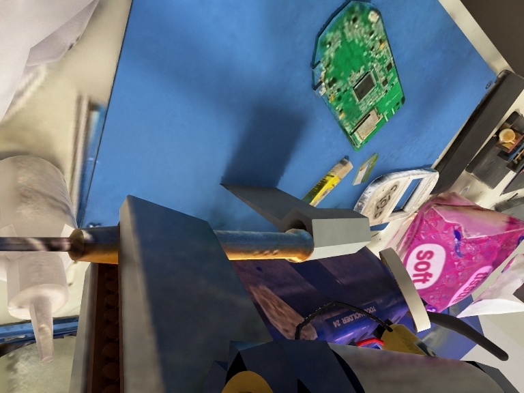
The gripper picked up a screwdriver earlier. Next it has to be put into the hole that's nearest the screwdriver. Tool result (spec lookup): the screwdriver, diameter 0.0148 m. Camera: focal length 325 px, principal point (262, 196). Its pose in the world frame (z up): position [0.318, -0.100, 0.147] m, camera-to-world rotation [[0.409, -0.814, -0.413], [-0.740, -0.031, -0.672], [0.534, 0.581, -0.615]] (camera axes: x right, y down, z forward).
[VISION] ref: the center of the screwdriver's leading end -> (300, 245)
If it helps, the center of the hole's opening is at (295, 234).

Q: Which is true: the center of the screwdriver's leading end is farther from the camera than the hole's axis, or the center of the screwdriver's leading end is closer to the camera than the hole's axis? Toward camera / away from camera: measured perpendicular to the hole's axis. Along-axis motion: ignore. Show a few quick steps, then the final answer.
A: Leading end at (300, 245), hole at (295, 234)
Gap along the axis ≈ 2.3 mm
Pushed straight in, it lands at (304, 245)
Its miss has a component of 7.9 px closer to the camera
Scale that way ≈ 1.59 px/mm
Offset = 7.9 / 1.59 = 5.0 mm
Answer: closer
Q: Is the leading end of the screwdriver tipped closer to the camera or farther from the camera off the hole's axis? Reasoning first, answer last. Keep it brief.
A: If it were straight, the screwdriver would be seen about 41° from end-on
It's seen about 28° from end-on
Its tail end leans 41 - 28 = 13° closer to the camera, so its leading end points farther from the camera
Answer: farther
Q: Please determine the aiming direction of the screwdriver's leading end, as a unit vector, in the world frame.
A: [-0.21, -0.97, -0.13]
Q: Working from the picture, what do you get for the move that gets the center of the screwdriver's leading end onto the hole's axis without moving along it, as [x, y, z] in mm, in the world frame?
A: [0.2, 0.0, -7.2]
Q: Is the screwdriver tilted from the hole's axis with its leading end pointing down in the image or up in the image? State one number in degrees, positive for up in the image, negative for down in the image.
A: -3
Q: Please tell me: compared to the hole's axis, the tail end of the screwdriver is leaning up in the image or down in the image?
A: up
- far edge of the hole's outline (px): (283, 235)
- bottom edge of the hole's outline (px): (296, 251)
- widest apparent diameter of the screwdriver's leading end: 33 px
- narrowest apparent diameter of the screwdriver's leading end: 29 px
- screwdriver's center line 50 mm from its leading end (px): (231, 245)
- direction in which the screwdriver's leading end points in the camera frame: [0.57, 0.13, 0.81]
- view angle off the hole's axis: 42°
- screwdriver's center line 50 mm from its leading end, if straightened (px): (208, 255)
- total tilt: 14°
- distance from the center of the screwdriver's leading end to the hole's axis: 7.2 mm
